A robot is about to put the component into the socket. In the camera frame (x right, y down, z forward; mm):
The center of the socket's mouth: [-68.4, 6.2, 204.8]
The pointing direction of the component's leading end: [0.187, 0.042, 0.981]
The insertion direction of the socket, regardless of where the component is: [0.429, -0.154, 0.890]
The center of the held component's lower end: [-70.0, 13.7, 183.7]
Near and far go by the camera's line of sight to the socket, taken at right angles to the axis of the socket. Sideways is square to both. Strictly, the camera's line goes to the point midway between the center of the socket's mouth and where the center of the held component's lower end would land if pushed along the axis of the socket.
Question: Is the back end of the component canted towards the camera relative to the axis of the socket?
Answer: yes
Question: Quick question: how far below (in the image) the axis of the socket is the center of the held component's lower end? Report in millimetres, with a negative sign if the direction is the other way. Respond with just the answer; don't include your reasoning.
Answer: 5.9
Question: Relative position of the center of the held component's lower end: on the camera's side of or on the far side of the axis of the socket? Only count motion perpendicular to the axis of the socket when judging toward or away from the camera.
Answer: camera's side
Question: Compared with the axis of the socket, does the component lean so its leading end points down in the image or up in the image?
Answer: down
